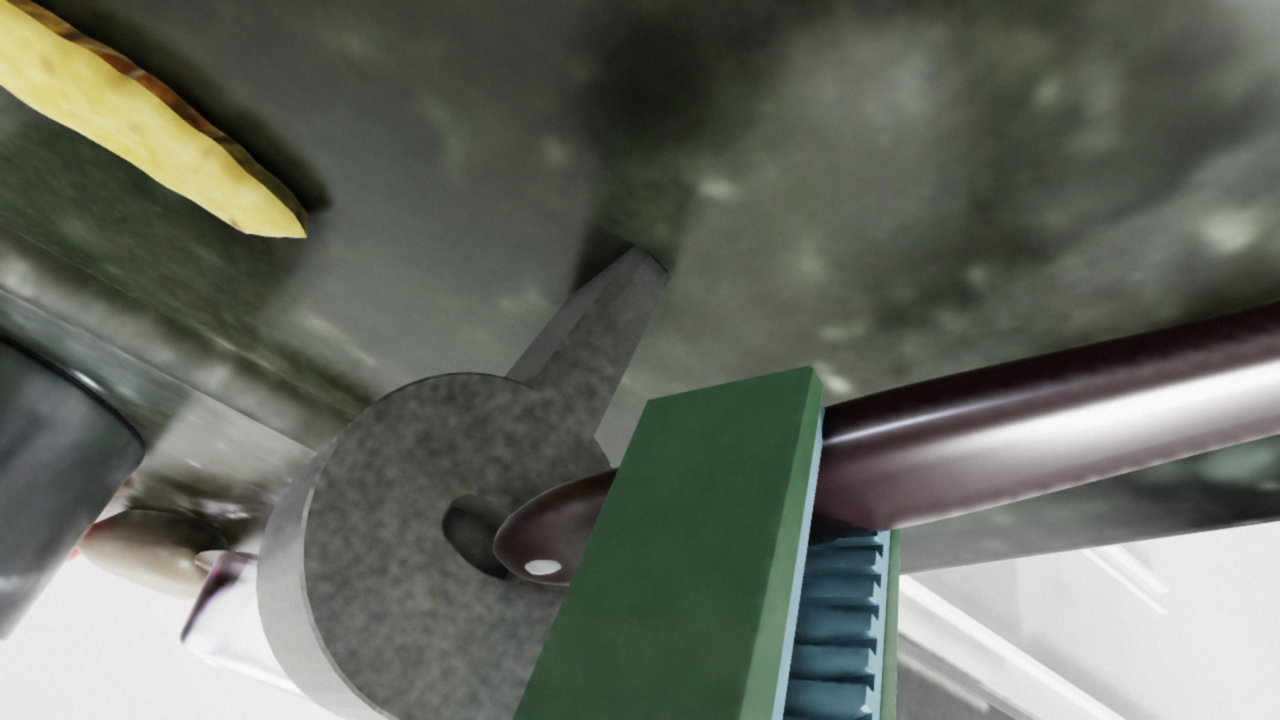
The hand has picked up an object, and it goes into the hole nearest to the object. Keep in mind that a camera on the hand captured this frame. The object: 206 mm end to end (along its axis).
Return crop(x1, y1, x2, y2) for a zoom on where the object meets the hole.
crop(360, 430, 620, 690)
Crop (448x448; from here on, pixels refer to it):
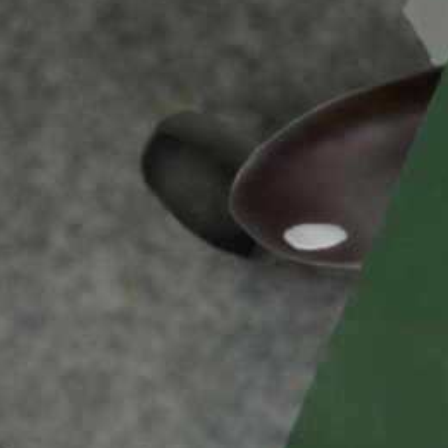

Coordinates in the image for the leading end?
[252, 215]

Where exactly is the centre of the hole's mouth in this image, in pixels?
[227, 186]

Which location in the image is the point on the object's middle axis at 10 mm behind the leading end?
[331, 196]

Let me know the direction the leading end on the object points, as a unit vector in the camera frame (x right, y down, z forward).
[-0.82, 0.32, 0.48]

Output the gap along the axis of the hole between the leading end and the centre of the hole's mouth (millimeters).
4.5

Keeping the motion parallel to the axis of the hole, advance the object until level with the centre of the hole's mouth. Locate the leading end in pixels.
[231, 221]

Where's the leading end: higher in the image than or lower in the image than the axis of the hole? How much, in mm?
3.4 mm lower

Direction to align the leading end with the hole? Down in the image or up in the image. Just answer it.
up

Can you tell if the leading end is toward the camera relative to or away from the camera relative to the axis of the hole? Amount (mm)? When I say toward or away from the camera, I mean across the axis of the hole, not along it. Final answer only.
0.5 mm toward

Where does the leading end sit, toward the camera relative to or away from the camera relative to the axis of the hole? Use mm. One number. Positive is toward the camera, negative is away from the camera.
0.5

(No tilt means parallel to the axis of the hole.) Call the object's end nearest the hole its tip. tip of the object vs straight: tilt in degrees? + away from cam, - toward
-19°

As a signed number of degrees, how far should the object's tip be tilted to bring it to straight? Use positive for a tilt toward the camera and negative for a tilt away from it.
-19°
